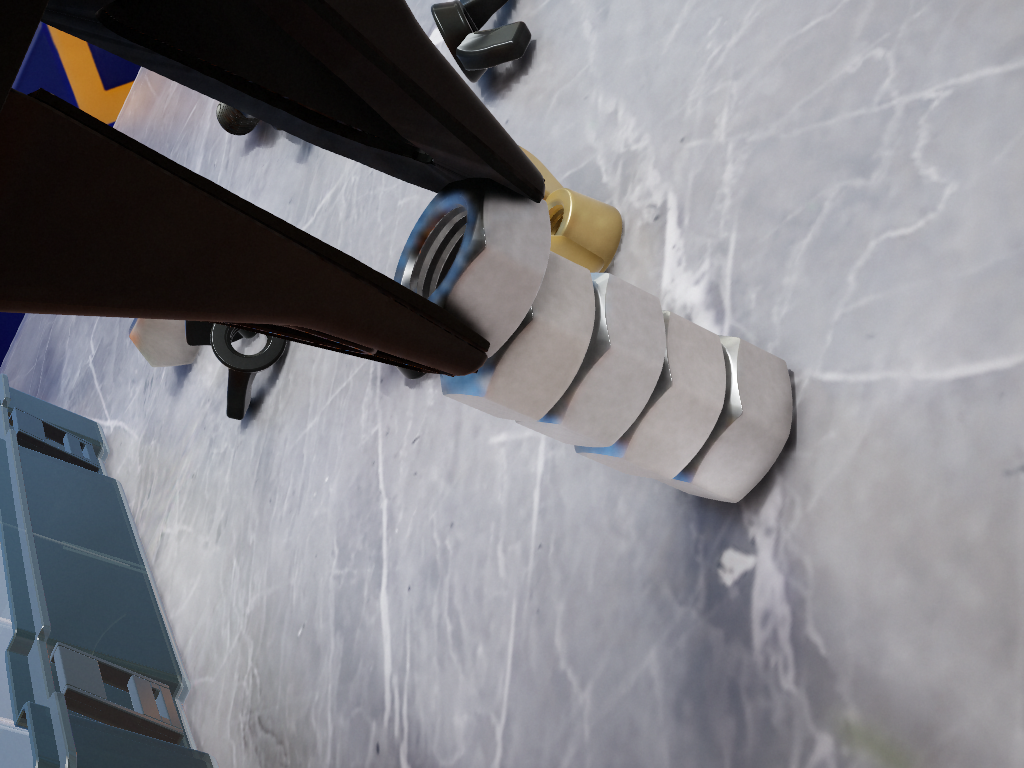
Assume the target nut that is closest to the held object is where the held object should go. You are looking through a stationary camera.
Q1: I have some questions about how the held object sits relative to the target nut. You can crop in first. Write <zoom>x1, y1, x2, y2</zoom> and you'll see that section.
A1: <zoom>280, 40, 710, 470</zoom>
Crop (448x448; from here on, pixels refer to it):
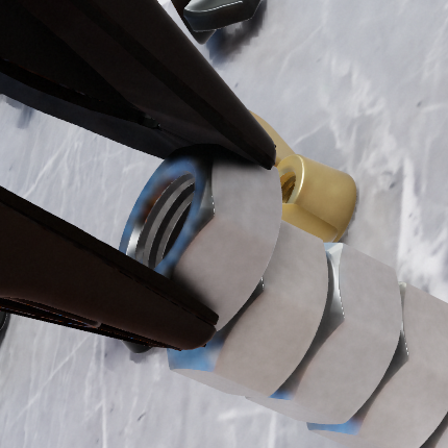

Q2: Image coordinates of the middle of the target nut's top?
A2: (209, 287)

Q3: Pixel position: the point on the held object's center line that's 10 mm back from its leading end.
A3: (171, 224)

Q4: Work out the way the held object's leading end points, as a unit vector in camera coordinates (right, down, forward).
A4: [0.82, 0.37, 0.44]

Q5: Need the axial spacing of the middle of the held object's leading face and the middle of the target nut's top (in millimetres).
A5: 1.3 mm

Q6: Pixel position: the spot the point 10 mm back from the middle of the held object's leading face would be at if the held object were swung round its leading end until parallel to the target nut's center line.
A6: (171, 225)

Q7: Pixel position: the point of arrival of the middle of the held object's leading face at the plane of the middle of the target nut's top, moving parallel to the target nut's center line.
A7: (241, 258)

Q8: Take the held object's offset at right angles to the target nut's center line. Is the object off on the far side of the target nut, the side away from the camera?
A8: No

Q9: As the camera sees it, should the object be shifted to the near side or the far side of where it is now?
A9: the far side

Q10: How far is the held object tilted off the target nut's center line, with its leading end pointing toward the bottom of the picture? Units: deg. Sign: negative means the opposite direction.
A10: 0

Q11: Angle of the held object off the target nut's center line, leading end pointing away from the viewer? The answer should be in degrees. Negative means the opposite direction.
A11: 0
